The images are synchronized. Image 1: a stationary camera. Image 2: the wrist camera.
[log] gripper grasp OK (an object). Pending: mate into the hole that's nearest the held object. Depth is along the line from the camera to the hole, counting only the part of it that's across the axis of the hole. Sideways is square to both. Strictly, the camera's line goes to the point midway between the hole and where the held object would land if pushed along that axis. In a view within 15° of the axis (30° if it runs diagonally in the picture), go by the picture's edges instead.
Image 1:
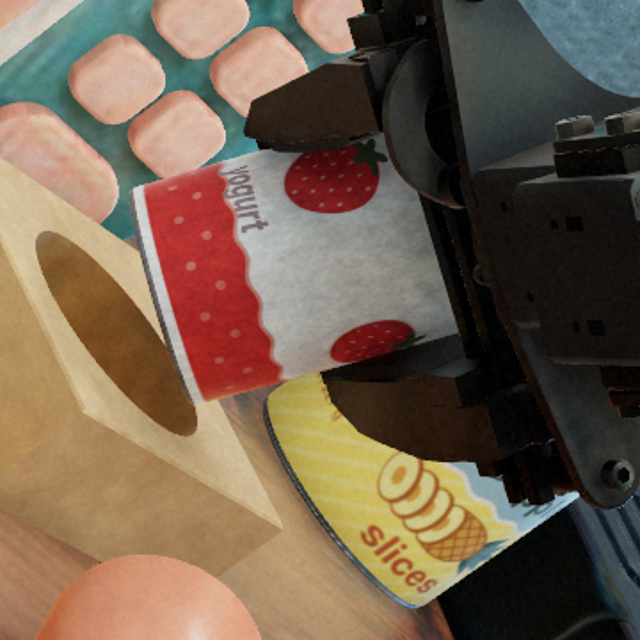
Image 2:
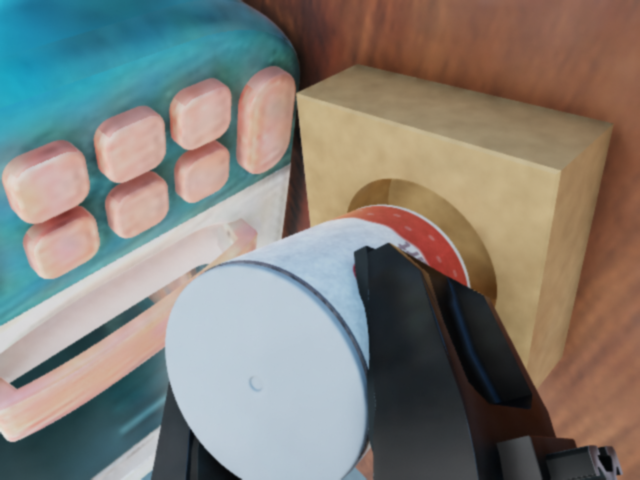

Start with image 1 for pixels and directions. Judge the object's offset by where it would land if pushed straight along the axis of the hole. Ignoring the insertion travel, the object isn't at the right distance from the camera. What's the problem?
It's too close to the camera.

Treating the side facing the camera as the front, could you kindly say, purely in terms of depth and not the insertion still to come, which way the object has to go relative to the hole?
Toward the back

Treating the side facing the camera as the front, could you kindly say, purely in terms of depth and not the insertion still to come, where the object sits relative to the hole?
In front of it

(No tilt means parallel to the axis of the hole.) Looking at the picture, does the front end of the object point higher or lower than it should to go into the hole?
higher

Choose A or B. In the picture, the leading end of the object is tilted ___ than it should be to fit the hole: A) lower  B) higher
B

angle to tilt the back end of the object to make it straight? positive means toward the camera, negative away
+10°

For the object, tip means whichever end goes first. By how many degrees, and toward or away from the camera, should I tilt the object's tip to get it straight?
10 degrees, away from the camera.
